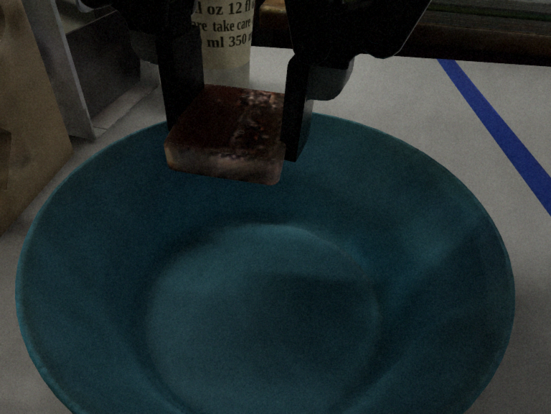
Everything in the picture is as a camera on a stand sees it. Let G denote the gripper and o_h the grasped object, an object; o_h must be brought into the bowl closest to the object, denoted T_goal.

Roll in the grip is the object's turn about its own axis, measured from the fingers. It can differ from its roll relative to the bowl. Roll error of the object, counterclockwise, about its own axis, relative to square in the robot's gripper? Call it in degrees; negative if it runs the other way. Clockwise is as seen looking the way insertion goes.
9

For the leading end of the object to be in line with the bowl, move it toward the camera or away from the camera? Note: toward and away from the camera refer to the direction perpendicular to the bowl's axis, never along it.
Toward

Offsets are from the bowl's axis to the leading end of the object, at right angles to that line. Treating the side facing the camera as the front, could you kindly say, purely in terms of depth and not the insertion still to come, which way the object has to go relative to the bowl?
Toward the front

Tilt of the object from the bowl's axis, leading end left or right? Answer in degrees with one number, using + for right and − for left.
1

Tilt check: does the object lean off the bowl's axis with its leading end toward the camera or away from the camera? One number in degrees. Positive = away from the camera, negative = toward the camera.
3

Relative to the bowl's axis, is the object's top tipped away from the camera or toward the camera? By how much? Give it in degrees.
Toward, 3 deg
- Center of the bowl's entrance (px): (271, 213)
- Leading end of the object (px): (235, 144)
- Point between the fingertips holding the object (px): (239, 138)
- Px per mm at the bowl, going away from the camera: 1.7
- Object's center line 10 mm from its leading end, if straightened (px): (234, 123)
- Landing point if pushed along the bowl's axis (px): (235, 170)
